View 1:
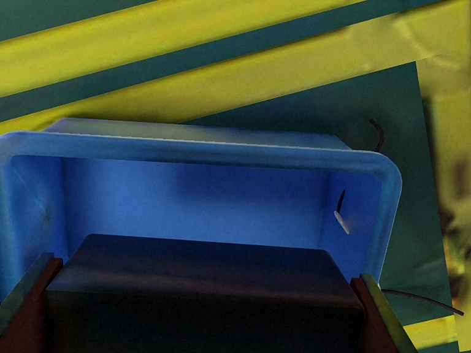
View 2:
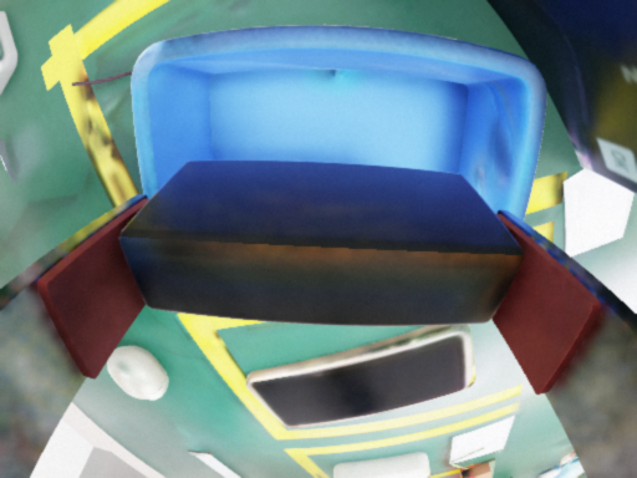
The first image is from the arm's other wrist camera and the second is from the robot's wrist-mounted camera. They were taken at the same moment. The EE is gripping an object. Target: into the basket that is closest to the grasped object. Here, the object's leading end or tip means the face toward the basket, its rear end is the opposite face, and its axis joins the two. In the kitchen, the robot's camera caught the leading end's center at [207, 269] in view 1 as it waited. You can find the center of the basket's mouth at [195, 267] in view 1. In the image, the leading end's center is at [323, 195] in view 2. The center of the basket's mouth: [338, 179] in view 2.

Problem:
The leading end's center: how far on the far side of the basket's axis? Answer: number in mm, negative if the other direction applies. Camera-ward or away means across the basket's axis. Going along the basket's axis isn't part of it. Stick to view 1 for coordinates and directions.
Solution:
-3

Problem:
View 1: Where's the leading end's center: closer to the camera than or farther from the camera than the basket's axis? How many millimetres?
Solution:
closer, 3 mm

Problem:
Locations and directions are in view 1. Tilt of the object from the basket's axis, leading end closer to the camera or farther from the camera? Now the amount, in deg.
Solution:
farther, 9°

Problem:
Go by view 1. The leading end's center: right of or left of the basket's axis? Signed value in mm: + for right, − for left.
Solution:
5

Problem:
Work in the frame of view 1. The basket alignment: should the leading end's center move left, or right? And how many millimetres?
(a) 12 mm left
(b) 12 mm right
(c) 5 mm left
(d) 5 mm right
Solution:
c

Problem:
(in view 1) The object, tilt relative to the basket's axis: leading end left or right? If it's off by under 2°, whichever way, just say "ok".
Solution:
ok
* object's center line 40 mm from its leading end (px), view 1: [206, 332]
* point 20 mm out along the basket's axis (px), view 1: [194, 301]
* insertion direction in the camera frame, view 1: [-0.07, -0.38, 0.92]
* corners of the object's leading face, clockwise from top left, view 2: [186, 159], [463, 172], [446, 232], [197, 220]
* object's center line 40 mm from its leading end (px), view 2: [321, 285]
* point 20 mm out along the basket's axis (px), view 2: [339, 199]
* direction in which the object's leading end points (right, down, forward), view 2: [0.03, -0.58, 0.81]
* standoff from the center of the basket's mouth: 6 mm
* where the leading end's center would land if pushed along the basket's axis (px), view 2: [324, 189]
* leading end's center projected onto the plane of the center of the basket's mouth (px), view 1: [207, 260]

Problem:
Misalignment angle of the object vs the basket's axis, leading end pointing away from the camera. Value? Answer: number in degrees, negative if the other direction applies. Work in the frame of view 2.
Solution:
-9

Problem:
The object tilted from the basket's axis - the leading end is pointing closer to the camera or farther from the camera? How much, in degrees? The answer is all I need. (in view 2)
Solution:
closer, 9°

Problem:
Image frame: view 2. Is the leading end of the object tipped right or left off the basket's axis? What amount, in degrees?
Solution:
left, 1°

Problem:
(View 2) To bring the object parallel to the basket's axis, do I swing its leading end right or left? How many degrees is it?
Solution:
right, 1°
